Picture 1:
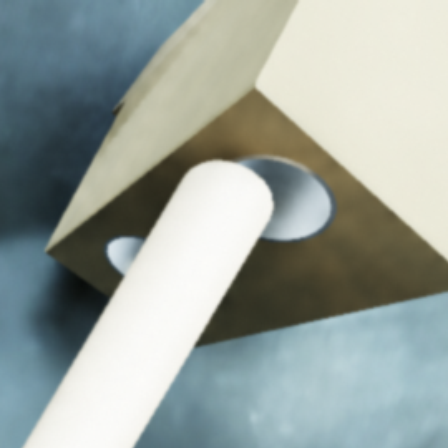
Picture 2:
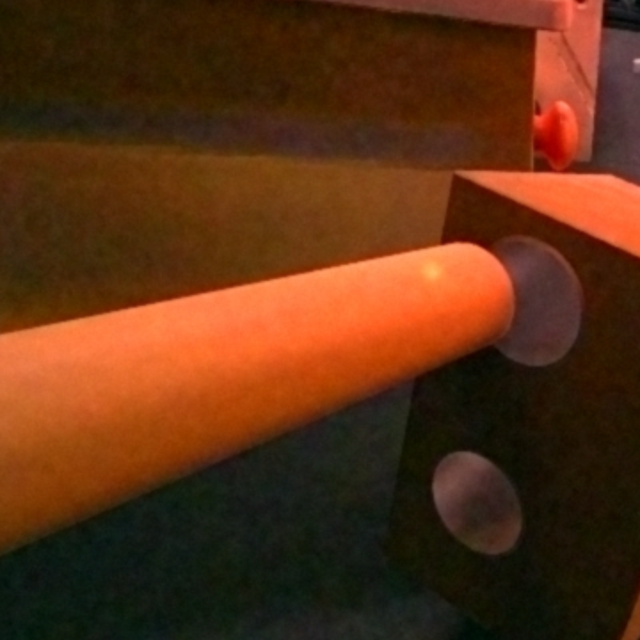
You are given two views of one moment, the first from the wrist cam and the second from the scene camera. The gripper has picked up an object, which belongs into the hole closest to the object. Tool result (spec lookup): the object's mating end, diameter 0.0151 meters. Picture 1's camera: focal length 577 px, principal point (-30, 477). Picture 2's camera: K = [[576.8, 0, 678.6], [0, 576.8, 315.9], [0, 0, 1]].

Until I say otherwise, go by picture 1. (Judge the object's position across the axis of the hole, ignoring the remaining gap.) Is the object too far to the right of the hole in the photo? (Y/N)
N
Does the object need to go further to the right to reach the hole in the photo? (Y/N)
Y
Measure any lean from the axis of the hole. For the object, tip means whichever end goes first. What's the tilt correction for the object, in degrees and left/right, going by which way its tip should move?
2° left
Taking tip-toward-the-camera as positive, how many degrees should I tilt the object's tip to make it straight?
-4 degrees
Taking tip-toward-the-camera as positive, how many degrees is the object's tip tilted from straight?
4 degrees
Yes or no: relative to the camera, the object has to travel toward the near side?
No
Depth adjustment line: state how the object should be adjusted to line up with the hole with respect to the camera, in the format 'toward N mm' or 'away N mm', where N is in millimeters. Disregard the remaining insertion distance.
away 2 mm
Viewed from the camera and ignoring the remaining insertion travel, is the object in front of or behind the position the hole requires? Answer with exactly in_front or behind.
in_front
